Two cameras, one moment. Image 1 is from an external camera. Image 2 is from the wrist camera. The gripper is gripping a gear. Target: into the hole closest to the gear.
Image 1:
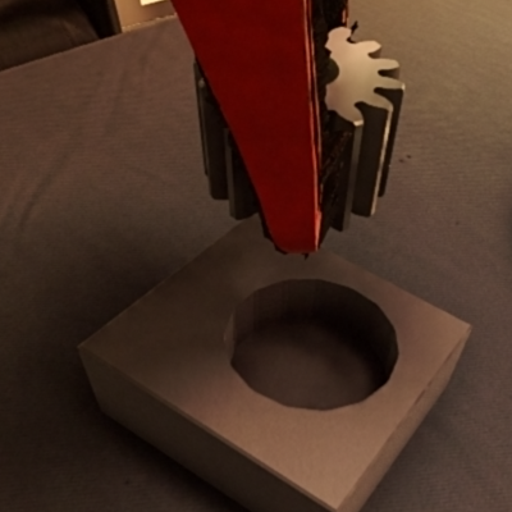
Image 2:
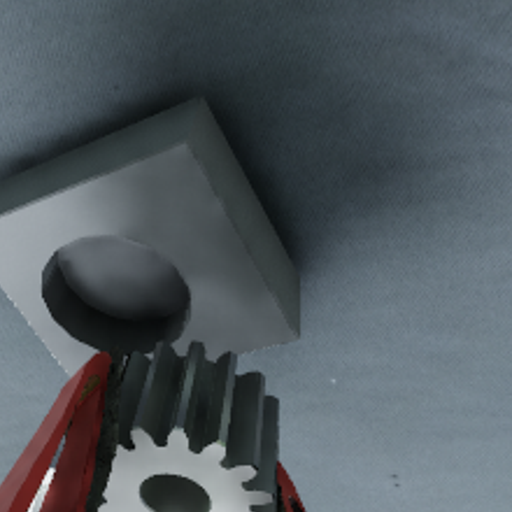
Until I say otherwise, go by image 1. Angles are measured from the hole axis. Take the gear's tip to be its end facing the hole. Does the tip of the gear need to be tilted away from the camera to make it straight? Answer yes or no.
no

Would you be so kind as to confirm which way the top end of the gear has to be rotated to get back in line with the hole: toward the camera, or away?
Away

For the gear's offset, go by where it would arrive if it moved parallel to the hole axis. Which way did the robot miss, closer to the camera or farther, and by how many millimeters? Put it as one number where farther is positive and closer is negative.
+25.8 mm

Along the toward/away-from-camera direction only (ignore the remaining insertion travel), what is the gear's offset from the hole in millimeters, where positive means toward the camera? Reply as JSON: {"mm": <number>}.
{"mm": -25.8}

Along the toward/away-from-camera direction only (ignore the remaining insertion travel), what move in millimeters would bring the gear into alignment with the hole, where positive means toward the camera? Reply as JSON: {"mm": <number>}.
{"mm": 25.8}

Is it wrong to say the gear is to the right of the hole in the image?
Yes

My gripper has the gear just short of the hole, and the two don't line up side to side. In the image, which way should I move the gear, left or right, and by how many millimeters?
Right, 7.4 mm
